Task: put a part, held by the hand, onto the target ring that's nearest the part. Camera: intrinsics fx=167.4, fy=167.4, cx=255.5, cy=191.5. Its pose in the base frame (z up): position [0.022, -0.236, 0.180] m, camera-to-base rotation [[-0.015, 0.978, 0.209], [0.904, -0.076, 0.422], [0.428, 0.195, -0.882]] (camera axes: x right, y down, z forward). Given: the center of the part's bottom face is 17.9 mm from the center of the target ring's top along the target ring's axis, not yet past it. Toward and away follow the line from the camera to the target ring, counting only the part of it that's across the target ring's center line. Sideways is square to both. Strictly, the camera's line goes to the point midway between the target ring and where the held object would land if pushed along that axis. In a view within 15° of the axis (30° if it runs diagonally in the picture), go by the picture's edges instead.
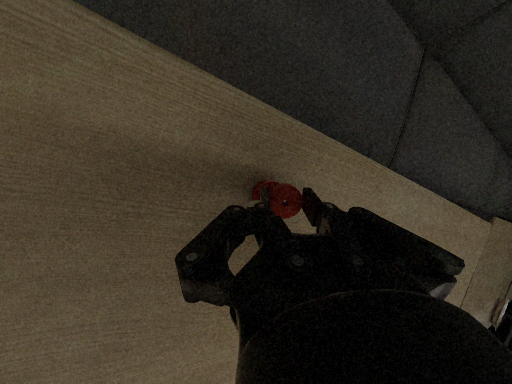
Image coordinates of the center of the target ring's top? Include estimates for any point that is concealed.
(272, 197)

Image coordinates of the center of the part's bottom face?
(283, 199)

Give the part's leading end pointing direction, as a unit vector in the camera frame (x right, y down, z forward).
[-0.03, -0.34, 0.94]

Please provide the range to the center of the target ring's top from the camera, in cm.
19.2 cm

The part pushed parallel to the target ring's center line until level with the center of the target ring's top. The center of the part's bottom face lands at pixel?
(274, 195)

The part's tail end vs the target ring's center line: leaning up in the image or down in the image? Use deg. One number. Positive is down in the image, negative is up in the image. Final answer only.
17

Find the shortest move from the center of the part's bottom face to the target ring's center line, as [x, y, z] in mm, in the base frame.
[1.4, -3.0, 0.0]

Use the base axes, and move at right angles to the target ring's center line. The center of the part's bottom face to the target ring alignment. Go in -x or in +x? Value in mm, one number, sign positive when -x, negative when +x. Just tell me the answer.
-1.4

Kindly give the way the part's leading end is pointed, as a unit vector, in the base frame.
[-0.13, 0.40, -0.91]

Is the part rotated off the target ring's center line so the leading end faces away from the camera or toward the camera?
Away

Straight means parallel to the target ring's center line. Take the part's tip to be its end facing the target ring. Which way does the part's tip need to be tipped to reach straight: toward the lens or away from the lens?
Toward the lens, by 19°.
